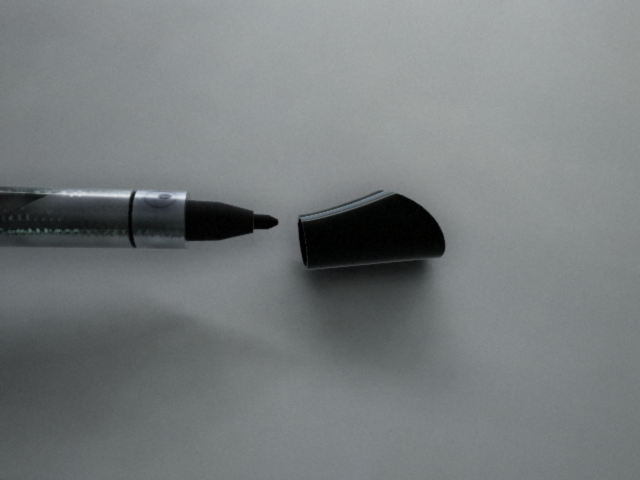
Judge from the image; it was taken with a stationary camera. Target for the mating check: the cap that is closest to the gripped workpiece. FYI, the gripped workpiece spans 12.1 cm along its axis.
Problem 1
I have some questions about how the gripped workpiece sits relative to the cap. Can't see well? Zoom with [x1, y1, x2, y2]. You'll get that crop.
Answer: [160, 130, 340, 310]
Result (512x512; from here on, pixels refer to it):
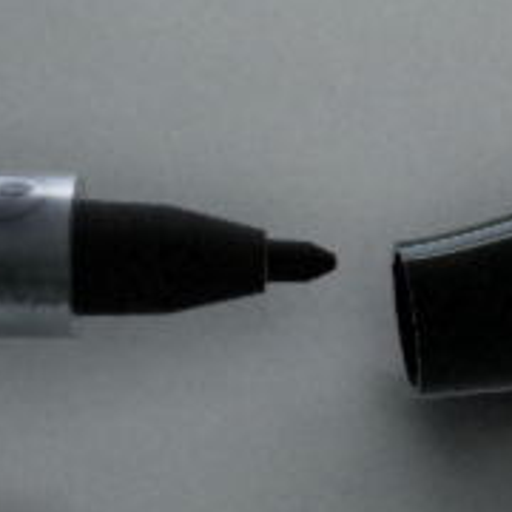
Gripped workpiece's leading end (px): (337, 262)
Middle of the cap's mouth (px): (405, 320)
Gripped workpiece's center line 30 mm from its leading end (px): (9, 255)
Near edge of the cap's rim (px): (414, 320)
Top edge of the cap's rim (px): (396, 251)
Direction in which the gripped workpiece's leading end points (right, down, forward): [0.99, 0.01, 0.15]
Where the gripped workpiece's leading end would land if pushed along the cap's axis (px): (401, 254)
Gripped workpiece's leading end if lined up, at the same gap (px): (343, 328)

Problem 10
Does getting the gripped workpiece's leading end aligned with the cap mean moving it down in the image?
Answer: Yes

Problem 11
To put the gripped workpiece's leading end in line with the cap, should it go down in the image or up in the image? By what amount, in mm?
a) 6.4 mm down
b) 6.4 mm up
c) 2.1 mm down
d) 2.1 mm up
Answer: a

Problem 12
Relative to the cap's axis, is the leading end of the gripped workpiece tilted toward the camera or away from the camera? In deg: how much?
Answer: 0.0 degrees

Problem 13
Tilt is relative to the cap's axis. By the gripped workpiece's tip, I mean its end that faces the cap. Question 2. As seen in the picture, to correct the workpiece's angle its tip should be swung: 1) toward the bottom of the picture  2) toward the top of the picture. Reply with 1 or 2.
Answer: 2

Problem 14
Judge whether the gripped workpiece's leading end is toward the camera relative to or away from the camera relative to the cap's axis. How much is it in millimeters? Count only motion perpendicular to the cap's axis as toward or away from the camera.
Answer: Unclear from this view: somewhere between 12.0 mm toward and 1.0 mm toward. A closer look or another angle would help.
